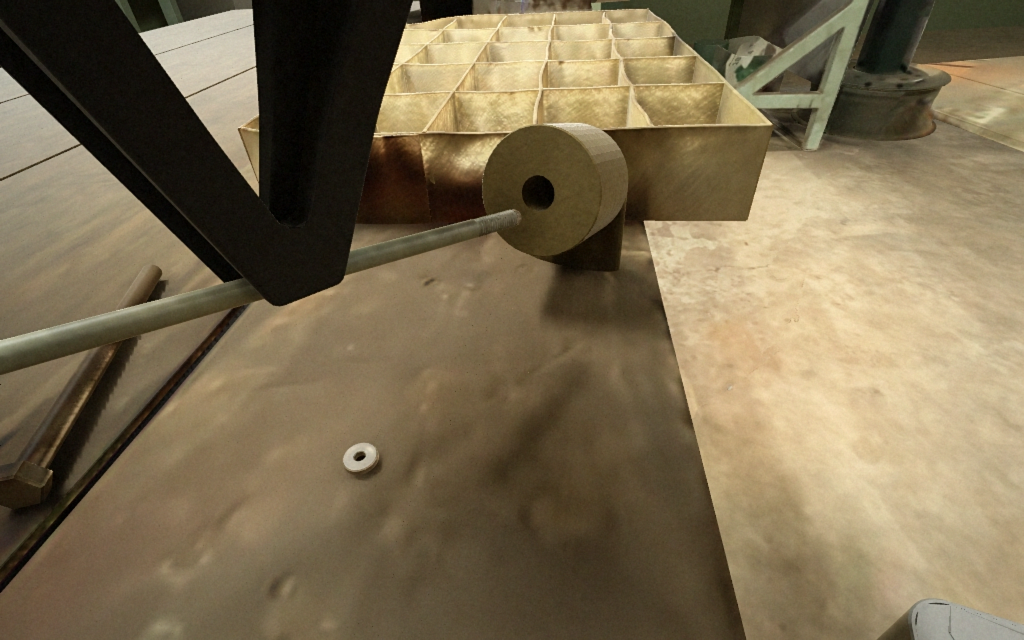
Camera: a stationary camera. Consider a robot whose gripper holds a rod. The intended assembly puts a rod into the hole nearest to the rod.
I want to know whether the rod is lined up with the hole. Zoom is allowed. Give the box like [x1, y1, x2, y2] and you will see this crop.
[440, 150, 560, 270]
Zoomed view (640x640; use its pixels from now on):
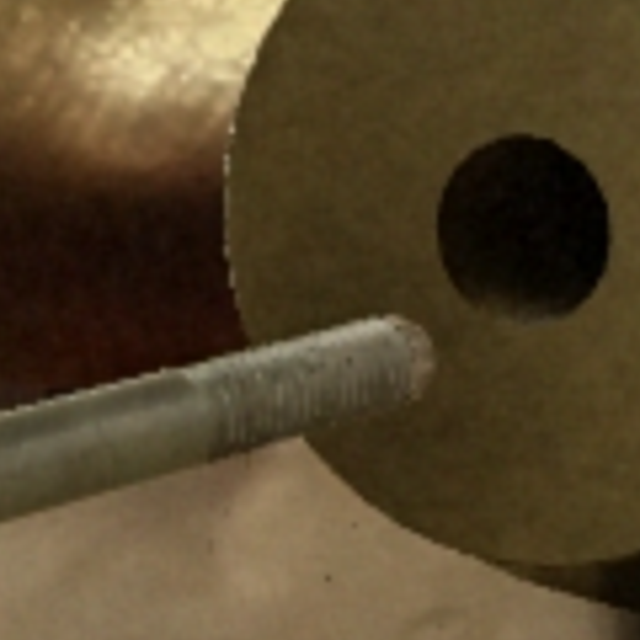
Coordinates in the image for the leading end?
(419, 354)
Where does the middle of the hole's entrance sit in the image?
(522, 232)
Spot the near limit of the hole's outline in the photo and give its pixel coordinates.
(605, 201)
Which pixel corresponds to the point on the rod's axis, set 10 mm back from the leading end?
(273, 394)
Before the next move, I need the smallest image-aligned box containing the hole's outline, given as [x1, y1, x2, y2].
[436, 134, 611, 327]
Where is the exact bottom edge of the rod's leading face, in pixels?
(431, 395)
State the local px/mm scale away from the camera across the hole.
17.0
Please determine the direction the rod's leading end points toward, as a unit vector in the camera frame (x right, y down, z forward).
[0.72, -0.32, 0.62]
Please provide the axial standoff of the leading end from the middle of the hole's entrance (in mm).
13.0
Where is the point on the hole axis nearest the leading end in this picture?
(423, 265)
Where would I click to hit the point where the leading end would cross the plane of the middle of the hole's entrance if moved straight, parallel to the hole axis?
(517, 315)
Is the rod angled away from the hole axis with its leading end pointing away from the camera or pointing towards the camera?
towards
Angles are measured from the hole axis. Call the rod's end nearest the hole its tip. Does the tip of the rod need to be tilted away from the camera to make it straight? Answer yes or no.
yes
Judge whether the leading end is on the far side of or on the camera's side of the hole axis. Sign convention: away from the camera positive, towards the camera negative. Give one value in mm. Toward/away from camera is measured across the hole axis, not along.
+1.8
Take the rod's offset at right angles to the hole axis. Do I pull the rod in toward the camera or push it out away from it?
Pull it in toward the camera, 1.8 mm.
